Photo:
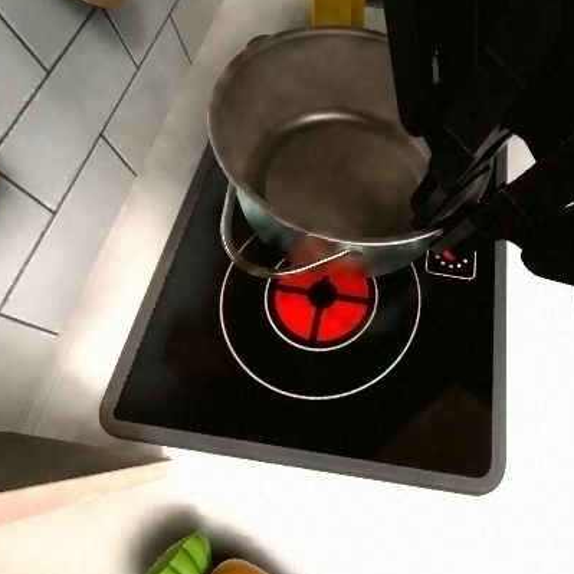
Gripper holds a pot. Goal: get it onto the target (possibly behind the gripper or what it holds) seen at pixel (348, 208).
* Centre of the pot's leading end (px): [346, 191]
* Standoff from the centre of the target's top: 21.3 mm
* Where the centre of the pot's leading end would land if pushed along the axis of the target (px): [346, 211]

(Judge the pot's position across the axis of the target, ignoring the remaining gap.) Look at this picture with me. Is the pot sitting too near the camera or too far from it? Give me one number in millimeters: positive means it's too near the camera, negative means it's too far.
+1.9 mm

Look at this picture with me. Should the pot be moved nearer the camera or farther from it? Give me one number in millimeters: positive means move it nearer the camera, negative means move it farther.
-1.9 mm
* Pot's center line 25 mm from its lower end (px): [351, 161]

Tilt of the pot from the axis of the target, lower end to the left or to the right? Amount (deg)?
7° left
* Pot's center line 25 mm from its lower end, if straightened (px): [345, 162]
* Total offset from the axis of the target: 2.1 mm
